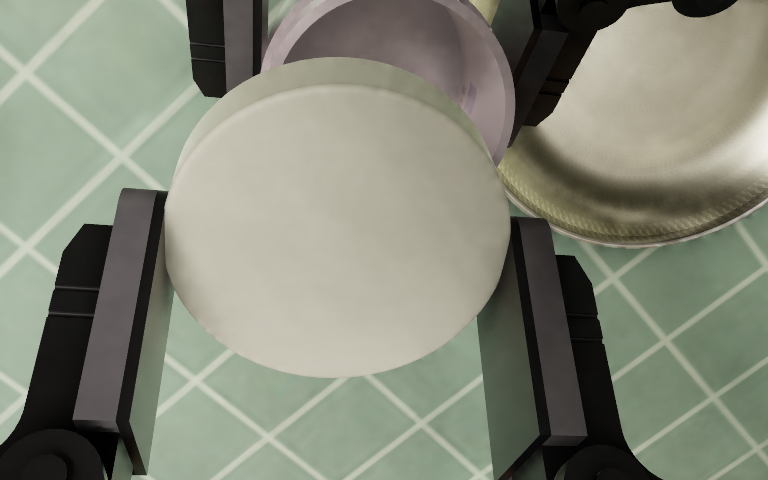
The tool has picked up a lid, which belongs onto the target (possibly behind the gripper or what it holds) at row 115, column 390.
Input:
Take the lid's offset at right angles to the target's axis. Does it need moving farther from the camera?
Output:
No.

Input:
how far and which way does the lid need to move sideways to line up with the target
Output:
12.6 mm right

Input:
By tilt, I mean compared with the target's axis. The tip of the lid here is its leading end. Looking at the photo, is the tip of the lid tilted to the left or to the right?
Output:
To the right.

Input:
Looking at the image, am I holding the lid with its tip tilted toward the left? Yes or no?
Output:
No

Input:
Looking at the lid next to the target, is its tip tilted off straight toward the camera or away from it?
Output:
Its tip is tilted off toward the camera.

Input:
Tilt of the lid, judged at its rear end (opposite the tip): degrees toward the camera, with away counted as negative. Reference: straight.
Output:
-8°

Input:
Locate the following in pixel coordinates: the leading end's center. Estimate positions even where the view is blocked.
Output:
[337, 212]

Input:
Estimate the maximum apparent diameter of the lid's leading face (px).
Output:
324 px

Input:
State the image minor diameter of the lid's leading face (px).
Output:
278 px

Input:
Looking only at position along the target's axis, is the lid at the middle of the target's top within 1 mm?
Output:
no

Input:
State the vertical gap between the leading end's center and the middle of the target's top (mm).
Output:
16.1 mm

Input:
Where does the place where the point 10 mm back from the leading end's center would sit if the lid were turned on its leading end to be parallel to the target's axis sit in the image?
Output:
[340, 237]

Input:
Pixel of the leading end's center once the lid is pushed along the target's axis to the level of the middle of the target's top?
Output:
[333, 177]

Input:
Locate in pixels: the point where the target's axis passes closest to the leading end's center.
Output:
[401, 143]
